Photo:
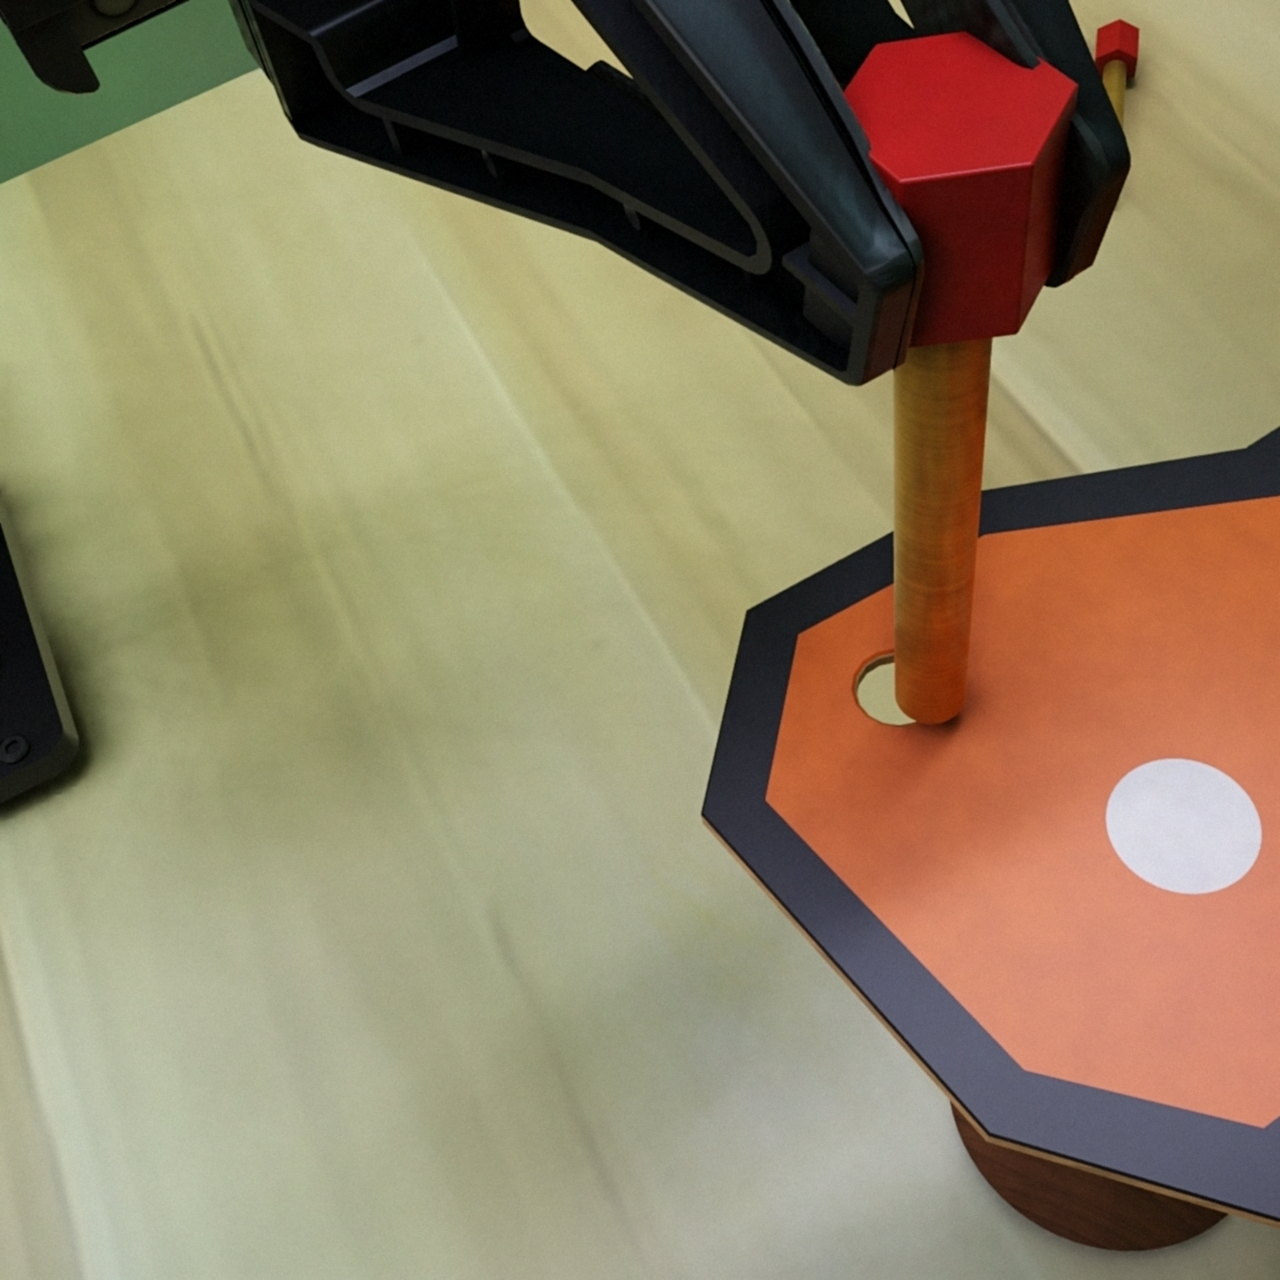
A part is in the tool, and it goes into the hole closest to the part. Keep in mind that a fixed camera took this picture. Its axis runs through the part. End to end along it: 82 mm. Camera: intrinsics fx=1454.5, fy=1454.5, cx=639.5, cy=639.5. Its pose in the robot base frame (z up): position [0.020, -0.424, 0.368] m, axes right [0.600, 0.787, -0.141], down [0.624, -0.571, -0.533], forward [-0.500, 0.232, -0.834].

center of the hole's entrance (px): [897, 686]
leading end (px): [929, 699]
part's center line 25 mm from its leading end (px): [934, 576]
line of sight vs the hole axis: 30 deg
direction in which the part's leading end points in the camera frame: [0.15, 0.53, 0.83]
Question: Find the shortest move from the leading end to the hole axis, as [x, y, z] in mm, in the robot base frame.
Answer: [-4.8, -0.6, 0.0]
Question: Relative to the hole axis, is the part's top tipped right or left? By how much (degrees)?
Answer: 0 deg
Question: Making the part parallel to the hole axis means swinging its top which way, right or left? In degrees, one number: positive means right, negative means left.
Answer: 0
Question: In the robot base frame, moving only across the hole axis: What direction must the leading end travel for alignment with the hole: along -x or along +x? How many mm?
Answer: 4.8 mm -x
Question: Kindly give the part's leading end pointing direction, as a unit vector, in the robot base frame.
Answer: [0.01, 0.00, -1.00]
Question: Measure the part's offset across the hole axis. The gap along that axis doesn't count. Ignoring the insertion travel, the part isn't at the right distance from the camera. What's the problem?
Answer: It's too close to the camera.
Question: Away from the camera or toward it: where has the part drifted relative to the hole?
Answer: Toward it
